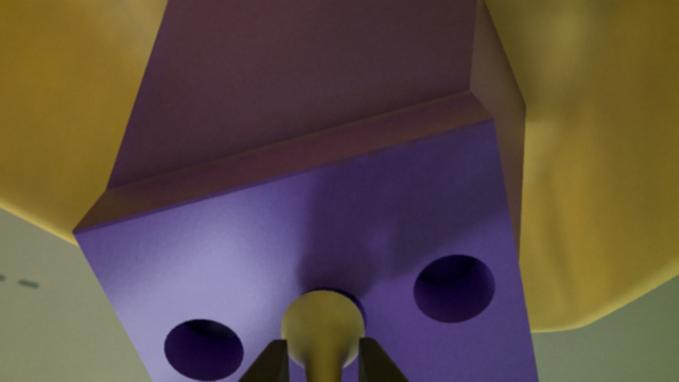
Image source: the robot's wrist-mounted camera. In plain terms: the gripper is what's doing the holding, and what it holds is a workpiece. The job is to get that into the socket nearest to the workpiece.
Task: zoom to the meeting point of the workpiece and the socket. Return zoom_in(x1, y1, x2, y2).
zoom_in(200, 172, 410, 382)
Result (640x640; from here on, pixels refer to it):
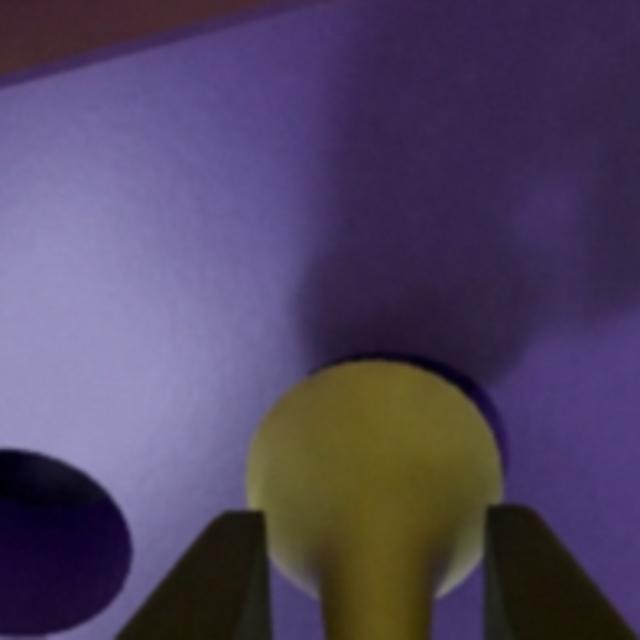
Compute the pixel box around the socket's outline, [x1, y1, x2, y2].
[263, 352, 508, 550]
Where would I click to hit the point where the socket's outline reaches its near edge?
[386, 351]
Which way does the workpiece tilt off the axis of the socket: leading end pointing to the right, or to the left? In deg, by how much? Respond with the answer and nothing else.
0 degrees
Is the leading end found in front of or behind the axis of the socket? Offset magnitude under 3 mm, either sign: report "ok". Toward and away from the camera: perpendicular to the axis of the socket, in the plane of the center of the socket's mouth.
in front
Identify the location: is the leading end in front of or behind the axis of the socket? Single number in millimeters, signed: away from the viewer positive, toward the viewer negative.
-6
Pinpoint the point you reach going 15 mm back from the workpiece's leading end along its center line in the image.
[373, 610]
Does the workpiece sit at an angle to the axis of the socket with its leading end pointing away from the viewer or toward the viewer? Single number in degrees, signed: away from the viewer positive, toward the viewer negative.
+3
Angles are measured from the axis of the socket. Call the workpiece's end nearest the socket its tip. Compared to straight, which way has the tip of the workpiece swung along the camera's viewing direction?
Away from the camera
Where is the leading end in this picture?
[374, 465]
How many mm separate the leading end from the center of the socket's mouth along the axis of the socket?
9 mm
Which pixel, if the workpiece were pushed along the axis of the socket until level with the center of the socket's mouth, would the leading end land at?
[373, 392]
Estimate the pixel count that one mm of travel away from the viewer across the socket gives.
10.8
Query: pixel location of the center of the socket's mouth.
[386, 454]
